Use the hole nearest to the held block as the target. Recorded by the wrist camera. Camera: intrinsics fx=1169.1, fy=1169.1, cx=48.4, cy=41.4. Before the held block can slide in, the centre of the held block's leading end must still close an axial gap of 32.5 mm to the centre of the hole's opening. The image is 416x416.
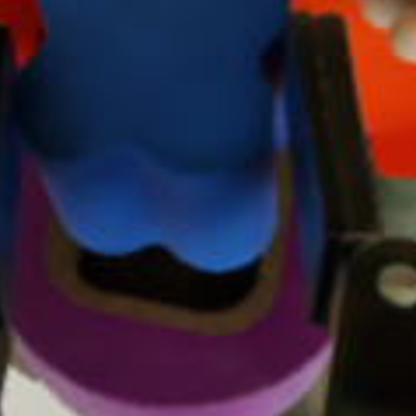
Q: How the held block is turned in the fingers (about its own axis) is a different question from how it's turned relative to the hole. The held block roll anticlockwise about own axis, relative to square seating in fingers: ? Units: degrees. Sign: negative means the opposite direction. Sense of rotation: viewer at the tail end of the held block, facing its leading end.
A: -12
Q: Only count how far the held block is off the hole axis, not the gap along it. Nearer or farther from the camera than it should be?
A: nearer
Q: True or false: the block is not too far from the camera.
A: True
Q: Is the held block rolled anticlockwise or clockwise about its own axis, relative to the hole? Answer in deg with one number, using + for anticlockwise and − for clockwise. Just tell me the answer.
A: 1
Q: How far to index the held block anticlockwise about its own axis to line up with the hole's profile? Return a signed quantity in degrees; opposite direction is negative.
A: -1
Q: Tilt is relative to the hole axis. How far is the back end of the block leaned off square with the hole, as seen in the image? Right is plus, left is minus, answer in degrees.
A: -4°
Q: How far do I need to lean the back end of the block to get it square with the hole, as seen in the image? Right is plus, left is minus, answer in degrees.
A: 4°
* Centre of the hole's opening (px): [170, 208]
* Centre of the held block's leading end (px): [174, 160]
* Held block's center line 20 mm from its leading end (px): [163, 108]
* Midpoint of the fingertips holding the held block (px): [149, 52]
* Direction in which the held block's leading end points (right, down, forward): [0.18, 0.48, 0.86]
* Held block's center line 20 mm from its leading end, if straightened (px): [173, 109]
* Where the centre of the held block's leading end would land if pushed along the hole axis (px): [175, 226]
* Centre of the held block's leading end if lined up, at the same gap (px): [169, 140]
